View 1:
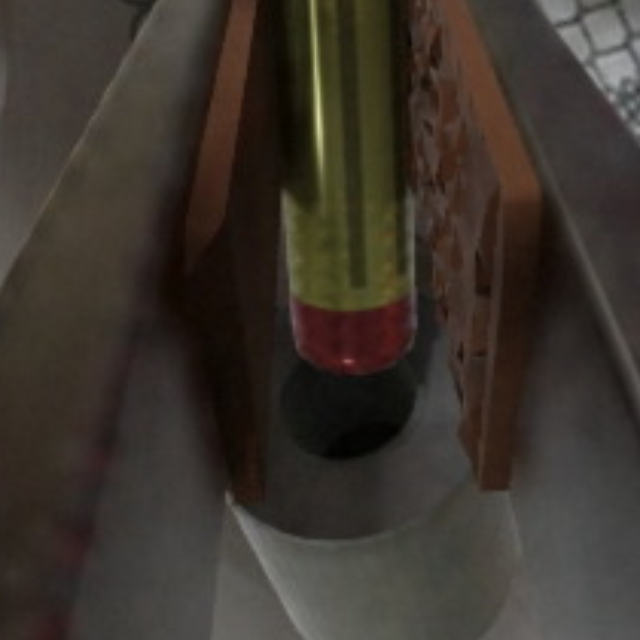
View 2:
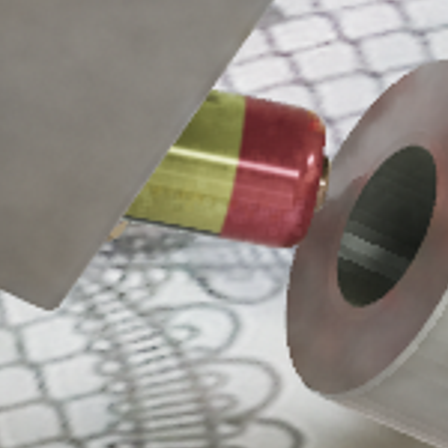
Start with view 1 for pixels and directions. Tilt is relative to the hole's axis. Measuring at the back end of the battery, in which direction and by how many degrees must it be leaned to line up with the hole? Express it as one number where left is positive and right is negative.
+13°
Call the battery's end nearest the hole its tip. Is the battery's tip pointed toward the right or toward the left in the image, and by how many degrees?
Toward the left, 13°
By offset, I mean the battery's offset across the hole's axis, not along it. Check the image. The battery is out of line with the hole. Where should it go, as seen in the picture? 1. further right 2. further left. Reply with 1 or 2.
2
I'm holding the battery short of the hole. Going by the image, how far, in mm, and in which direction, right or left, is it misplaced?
2.2 mm, right
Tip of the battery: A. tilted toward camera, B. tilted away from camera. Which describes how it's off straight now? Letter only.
A
